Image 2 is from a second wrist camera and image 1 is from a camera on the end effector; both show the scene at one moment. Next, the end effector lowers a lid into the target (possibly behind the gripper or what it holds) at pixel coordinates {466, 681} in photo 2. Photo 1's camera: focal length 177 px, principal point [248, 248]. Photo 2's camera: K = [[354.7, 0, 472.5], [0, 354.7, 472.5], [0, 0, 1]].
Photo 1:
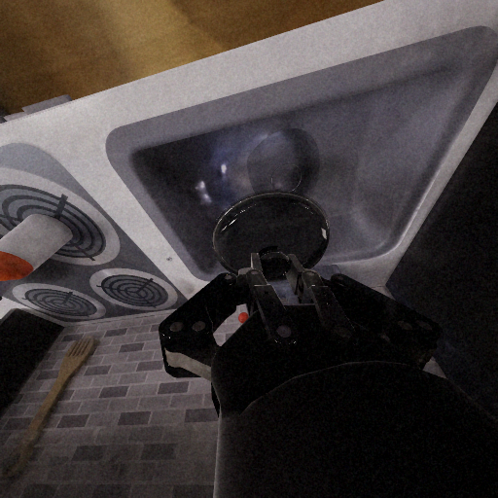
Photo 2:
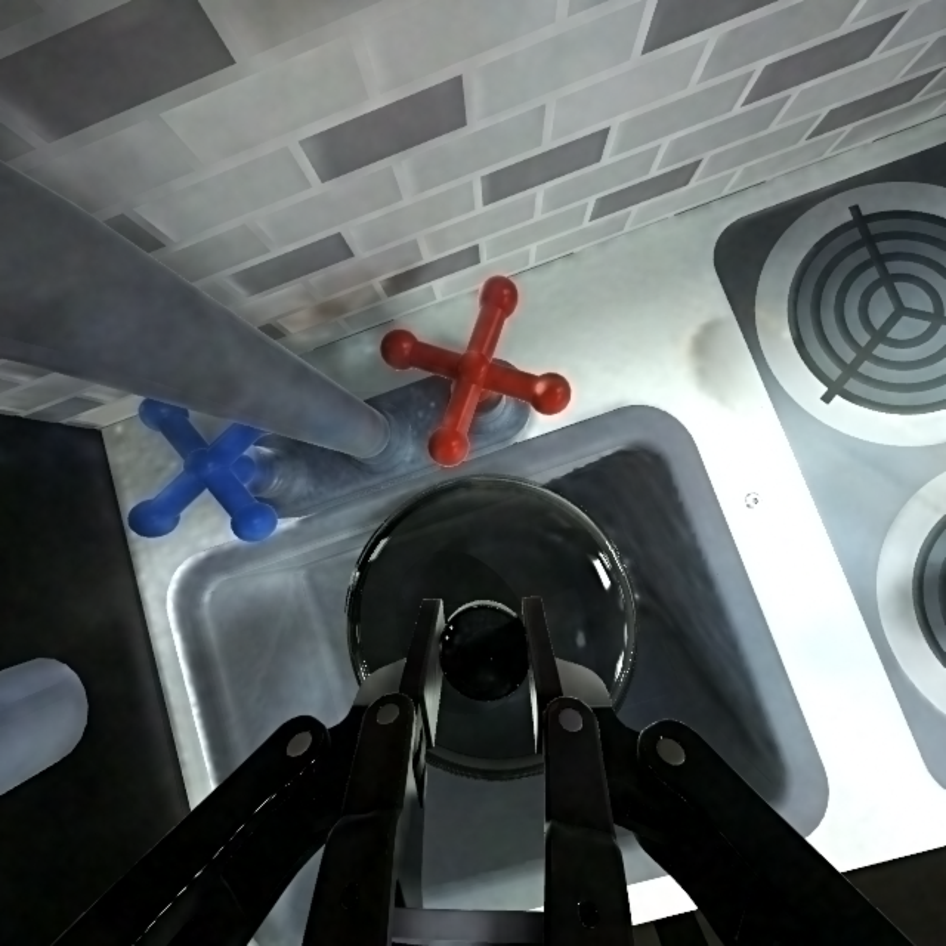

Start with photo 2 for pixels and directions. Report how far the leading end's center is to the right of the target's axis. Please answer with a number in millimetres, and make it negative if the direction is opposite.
5.0

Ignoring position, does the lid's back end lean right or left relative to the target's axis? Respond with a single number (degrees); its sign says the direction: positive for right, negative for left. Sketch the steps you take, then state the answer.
Leading end at [488, 616]
30 mm back along its center line: [484, 646]
If it were straight, that would be at [485, 646]
The difference has a component of 0.3 px left
At about 3.01 px/mm, that's 0.3 / 3.01 = 0.1 mm
Its back end leans asin(0.1 / 30) = 0° that way
Answer: 0

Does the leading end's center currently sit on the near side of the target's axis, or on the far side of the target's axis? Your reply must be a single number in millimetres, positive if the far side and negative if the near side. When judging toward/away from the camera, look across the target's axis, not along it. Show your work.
Photo 2: leading end at [488, 616], target at [466, 681]
Photo 1: leading end at [269, 242], target at [285, 213]
Let g be the gap along the axis, d the offset away from photo 2's camera, and s the offset to the right in photo 2
s ≈ 5.0 mm
In photo 2 it looks -24.7 mm out along the axis: 0.46 g + 0.89 d - 0.03 s = -24.7
In photo 1 it looks 23.2 mm out along the axis: 0.59 g - 0.63 d - 0.5 s = 23.2
Solving: g = 9.1 mm, d = -32.3 mm
Answer: -32.3
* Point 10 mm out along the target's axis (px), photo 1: [287, 219]
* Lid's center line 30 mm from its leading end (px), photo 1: [273, 264]
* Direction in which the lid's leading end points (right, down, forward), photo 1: [-0.03, -0.71, 0.70]
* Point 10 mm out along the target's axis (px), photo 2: [463, 693]
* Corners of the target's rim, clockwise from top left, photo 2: [190, 583], [651, 427], [794, 797], [279, 936]
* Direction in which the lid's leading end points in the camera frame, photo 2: [0.09, 0.07, 0.99]
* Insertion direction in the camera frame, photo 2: [0.08, 0.07, 0.99]
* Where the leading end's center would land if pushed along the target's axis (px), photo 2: [489, 610]
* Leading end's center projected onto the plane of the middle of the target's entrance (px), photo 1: [268, 236]

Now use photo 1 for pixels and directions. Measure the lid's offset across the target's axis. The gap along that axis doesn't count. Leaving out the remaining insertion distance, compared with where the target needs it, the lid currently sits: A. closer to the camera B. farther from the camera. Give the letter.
B

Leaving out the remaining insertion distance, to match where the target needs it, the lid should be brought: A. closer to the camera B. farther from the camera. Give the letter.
A
